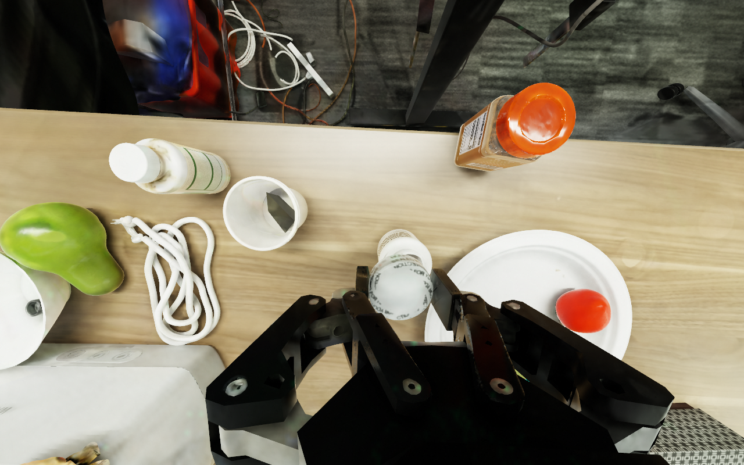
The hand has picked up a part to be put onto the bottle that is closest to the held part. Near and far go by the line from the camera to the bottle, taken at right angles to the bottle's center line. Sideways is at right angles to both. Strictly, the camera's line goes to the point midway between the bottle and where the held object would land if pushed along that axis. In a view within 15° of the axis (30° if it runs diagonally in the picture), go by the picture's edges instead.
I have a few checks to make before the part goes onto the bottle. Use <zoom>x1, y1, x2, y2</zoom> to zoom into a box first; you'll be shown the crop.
<zoom>340, 210, 460, 330</zoom>
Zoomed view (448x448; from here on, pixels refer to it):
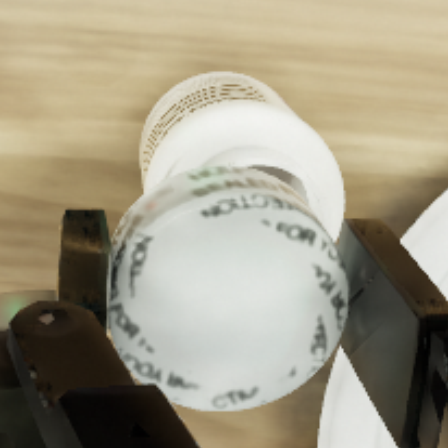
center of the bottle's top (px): (256, 230)
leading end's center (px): (215, 264)
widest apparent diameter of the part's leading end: 219 px
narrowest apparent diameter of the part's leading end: 195 px
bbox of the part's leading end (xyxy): [106, 162, 323, 360]
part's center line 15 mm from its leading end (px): (230, 305)
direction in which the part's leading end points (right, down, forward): [-0.07, -0.27, 0.96]
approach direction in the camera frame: [0.00, -0.14, 0.99]
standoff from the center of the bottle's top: 31 mm

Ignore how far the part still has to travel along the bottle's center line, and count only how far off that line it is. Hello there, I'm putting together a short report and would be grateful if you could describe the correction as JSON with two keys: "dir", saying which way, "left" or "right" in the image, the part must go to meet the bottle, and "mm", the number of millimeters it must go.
{"dir": "right", "mm": 10}

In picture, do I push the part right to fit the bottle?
Yes

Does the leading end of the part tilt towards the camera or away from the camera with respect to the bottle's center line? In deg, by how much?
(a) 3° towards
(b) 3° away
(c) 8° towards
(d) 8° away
c

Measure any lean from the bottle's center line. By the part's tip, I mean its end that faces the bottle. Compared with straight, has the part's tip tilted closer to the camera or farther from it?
Closer to the camera.

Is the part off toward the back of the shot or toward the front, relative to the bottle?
Toward the front

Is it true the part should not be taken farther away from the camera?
No
